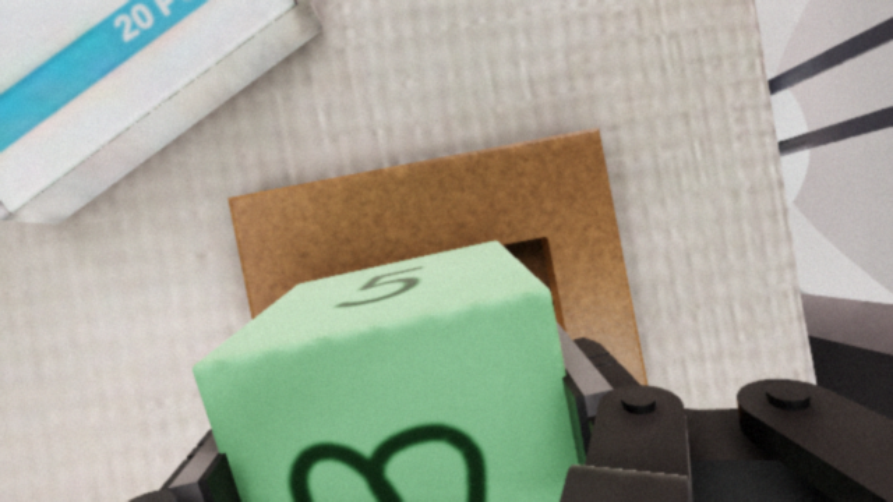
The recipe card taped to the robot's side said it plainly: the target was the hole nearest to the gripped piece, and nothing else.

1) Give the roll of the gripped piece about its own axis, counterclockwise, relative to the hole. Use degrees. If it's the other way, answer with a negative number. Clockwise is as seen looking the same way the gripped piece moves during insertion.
2

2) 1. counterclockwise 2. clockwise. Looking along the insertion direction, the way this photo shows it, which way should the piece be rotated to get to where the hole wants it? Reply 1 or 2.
2

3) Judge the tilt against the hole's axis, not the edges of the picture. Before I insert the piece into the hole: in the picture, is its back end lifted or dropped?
Dropped

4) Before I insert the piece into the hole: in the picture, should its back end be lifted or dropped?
Lifted

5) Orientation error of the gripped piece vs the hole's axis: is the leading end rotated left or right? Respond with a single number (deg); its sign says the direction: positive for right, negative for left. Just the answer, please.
-1

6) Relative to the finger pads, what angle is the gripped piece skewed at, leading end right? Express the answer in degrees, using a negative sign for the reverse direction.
0
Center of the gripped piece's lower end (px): [420, 356]
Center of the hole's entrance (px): [471, 349]
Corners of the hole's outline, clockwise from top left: [356, 273], [547, 236], [583, 424], [394, 463]
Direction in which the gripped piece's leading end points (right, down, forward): [-0.03, -0.16, 0.99]
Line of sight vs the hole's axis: 13°
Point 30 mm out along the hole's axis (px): [478, 371]

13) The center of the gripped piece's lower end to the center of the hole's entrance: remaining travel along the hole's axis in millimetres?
Hard to tell from nearly end-on: probably 5 to 23 mm. A side view would settle it.
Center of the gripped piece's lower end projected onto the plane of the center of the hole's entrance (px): [421, 348]
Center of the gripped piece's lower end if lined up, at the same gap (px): [473, 357]
